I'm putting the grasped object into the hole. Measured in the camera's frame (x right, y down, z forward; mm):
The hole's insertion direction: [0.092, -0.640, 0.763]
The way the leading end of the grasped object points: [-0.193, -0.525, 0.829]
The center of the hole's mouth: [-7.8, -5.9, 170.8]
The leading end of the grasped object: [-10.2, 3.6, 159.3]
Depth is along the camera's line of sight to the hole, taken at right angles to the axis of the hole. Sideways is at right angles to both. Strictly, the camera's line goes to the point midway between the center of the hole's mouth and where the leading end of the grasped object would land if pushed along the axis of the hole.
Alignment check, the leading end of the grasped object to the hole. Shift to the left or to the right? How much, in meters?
Right, 0.001 m
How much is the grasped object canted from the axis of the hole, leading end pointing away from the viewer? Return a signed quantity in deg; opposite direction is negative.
10.8
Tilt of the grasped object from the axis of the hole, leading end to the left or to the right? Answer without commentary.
Left
